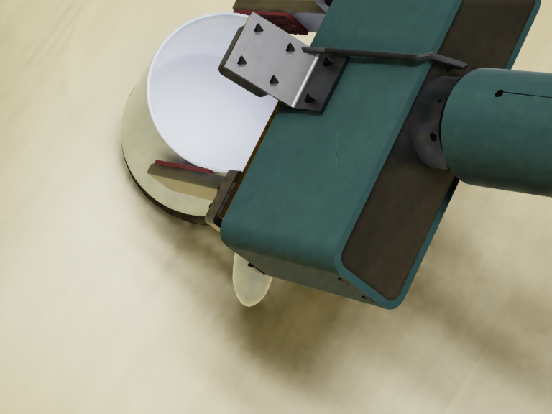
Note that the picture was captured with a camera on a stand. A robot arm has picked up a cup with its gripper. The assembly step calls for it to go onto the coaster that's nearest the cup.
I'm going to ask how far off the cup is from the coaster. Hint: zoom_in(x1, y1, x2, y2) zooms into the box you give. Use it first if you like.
zoom_in(90, 0, 430, 340)
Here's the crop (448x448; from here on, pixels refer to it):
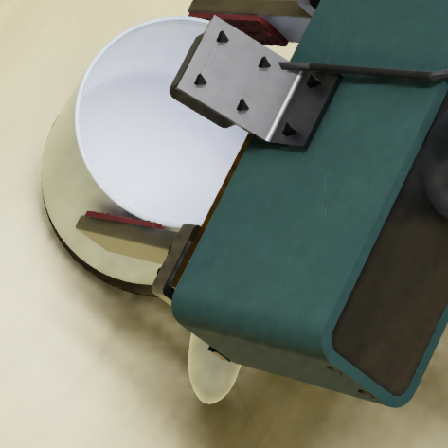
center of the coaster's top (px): [167, 173]
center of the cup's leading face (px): [150, 177]
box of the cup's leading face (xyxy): [40, 71, 257, 285]
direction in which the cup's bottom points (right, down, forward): [-0.17, 0.17, 0.97]
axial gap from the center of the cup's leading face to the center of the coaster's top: 9.7 mm
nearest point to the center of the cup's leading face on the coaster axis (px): [166, 166]
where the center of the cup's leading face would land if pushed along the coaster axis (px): [150, 185]
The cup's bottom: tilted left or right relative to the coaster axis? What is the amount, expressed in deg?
left, 8 deg
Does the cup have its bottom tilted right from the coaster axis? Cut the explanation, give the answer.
no
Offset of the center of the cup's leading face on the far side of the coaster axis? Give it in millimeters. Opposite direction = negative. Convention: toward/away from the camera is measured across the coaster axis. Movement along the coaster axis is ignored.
-4.4
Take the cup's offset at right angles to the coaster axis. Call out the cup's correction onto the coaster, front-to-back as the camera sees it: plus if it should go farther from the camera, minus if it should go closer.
+4.4 mm
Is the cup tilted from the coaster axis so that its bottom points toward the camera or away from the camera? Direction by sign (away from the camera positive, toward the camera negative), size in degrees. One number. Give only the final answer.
6
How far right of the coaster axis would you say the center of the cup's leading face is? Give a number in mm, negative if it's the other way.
-6.9
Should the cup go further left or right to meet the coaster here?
right
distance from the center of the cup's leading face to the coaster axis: 8.1 mm
